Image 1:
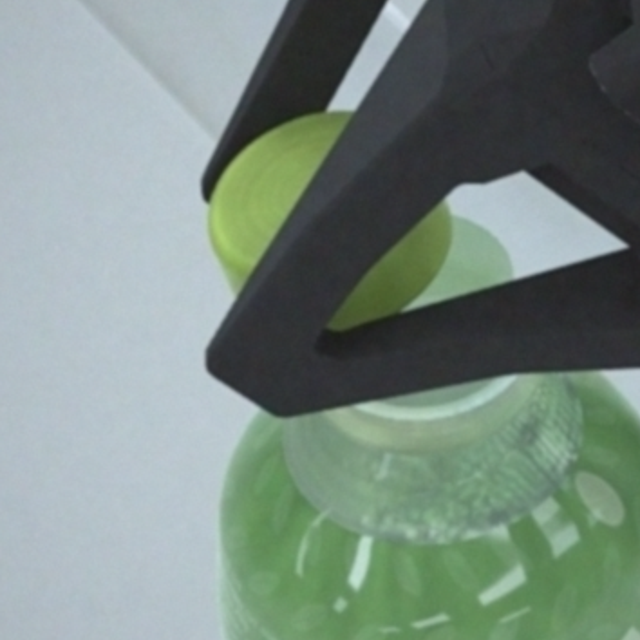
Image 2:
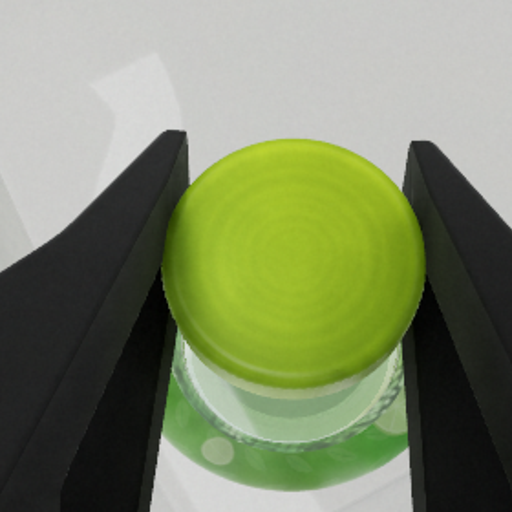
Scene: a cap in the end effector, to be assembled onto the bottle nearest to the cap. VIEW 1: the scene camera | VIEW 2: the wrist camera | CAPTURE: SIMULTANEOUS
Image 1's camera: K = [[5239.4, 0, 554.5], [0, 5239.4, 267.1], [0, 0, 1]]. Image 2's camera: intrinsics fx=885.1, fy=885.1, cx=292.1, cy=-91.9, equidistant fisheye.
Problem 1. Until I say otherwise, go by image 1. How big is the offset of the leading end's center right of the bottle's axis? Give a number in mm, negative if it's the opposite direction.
-9.1
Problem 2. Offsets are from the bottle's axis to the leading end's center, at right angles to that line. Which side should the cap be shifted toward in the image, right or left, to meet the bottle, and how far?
Right, 9.1 mm
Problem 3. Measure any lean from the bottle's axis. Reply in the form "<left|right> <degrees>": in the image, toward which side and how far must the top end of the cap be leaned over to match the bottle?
right 13
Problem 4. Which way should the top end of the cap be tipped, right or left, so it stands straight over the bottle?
It should be tipped right.
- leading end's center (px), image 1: [341, 250]
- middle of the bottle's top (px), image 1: [416, 282]
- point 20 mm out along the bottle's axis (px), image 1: [403, 175]
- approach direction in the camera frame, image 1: [0.06, 0.68, 0.73]
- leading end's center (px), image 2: [292, 278]
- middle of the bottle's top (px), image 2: [290, 347]
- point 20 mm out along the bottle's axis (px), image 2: [289, 361]
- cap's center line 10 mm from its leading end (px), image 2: [293, 259]
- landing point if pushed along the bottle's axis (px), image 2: [293, 278]
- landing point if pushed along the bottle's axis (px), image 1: [346, 288]
